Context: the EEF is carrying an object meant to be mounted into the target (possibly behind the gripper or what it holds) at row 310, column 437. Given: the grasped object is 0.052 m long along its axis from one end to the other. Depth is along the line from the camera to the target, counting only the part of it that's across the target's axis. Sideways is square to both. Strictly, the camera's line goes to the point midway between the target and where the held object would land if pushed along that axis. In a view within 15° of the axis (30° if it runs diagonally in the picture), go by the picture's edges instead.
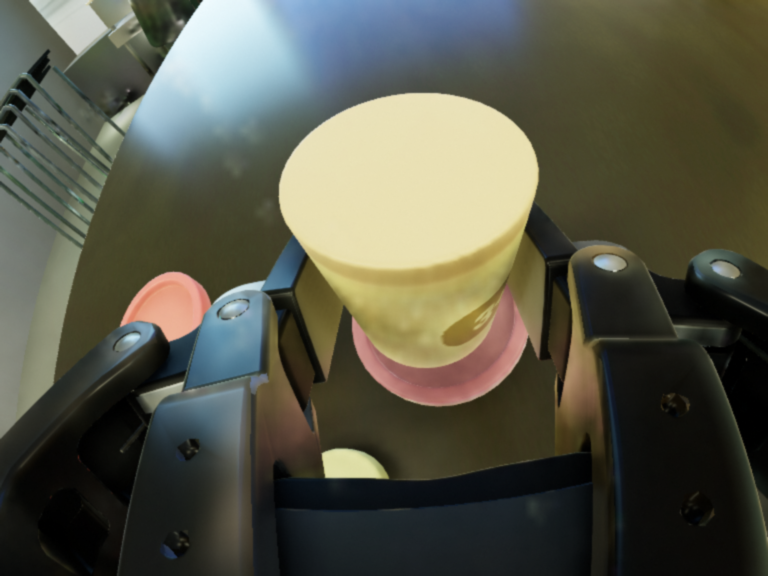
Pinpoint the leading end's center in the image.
(427, 305)

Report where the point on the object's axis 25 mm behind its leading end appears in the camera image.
(419, 251)

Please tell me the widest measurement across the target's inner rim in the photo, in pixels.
154

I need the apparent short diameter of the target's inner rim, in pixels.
141

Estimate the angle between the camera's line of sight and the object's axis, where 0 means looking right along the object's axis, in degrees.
29

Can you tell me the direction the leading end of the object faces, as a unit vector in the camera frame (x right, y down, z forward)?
[0.17, 0.52, 0.84]

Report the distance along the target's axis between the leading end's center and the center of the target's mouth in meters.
0.0058 m

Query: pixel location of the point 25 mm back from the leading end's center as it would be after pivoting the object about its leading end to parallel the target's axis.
(405, 262)

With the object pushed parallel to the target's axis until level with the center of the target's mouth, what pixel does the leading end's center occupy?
(431, 312)

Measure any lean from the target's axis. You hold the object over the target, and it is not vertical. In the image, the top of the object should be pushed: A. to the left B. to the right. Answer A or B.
A

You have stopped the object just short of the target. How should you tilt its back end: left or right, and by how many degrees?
Left, 9°

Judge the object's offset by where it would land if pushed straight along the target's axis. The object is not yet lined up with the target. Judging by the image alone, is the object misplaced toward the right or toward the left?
Toward the left

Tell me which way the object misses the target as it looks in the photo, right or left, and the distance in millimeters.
Left, 2.0 millimeters

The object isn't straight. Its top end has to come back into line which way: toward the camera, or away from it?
toward

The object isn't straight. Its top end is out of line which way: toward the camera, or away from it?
away

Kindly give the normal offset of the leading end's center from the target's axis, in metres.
0.0020
